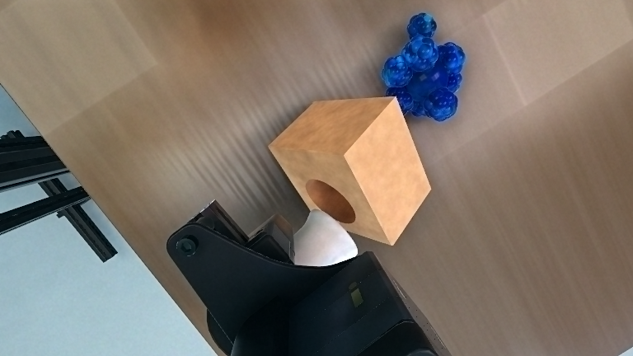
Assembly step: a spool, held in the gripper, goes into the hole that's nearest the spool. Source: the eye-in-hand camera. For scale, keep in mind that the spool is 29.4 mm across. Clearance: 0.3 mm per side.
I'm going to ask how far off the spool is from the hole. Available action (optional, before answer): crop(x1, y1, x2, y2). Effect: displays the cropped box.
crop(270, 150, 420, 300)
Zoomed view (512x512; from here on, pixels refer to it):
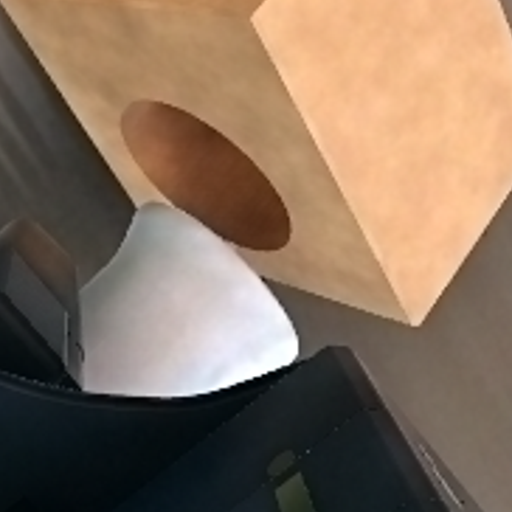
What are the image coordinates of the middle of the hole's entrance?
[202, 177]
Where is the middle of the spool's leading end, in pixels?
[218, 279]
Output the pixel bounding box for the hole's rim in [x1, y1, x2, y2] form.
[119, 99, 290, 251]
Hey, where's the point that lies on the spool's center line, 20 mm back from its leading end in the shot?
[115, 383]
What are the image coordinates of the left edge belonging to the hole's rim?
[121, 111]
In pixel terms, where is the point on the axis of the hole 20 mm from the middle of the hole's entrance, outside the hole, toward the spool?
[115, 281]
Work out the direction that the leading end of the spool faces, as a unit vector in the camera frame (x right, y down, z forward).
[0.69, -0.63, 0.35]
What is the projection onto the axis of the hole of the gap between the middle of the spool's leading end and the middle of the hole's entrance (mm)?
10.3 mm
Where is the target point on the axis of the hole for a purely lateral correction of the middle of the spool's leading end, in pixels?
[159, 229]
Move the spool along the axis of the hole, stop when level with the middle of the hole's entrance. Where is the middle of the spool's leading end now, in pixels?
[260, 225]
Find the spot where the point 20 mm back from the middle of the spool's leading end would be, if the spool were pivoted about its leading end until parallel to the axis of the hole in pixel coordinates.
[128, 392]
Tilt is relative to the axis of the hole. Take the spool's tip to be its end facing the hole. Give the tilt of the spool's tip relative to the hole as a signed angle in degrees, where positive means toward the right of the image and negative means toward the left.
+6°
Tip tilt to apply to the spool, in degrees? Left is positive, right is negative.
+6°
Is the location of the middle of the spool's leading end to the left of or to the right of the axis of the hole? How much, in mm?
Right, 10.6 mm
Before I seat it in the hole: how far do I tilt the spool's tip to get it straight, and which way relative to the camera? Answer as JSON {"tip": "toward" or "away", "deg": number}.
{"tip": "away", "deg": 4}
